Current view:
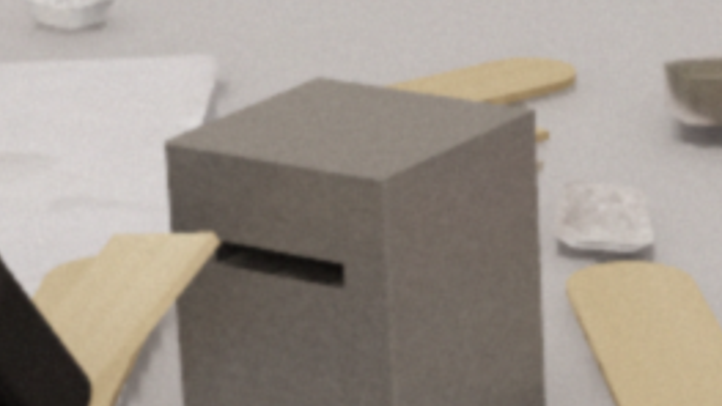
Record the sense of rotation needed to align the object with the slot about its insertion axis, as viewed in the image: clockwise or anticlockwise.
clockwise
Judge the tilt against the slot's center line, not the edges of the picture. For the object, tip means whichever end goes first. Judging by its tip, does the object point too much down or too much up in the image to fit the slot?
up
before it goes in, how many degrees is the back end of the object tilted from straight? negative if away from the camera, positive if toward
-16°
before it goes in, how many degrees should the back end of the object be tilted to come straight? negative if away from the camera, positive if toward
+16°
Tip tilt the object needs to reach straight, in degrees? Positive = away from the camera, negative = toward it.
+16°
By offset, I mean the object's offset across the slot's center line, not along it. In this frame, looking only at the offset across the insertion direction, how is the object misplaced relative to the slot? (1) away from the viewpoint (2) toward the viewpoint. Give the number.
2
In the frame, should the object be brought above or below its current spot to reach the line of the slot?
Below
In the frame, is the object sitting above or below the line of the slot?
Above
